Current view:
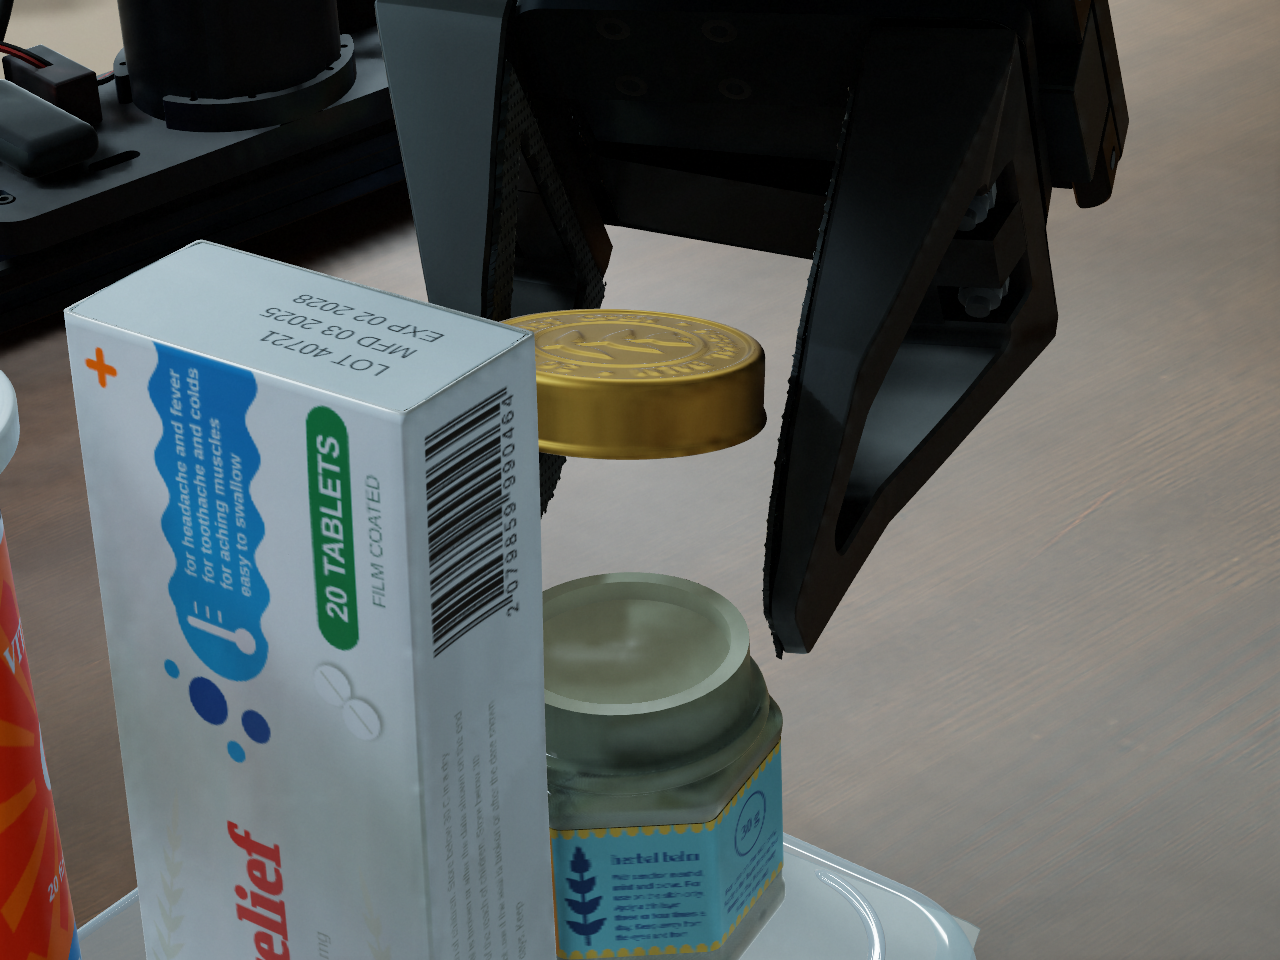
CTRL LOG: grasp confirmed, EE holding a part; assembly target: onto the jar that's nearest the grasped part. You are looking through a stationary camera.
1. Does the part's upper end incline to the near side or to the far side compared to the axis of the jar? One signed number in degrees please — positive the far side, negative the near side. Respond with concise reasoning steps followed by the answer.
Leading end at (615, 418)
10 mm back along its center line: (617, 345)
If it were straight, that would be at (611, 352)
The difference has a component of 8.5 px to the far side
At about 3.61 px/mm, that's 8.5 / 3.61 = 2.4 mm
Its upper end leans asin(2.4 / 10) = 14° that way, so its leading end points to the near side
So: 14

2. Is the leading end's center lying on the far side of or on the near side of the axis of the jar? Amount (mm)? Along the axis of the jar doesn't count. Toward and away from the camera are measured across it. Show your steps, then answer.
Leading end at (615, 418), jar at (622, 640)
Gap along the axis ≈ 35.6 mm
Pushed straight on, it lands at (627, 639)
Its miss has a component of 0.8 px to the far side
Scale that way ≈ 4.02 px/mm
Offset = 0.8 / 4.02 = 0.2 mm
So: far side, 0.2 mm
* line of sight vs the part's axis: 74°
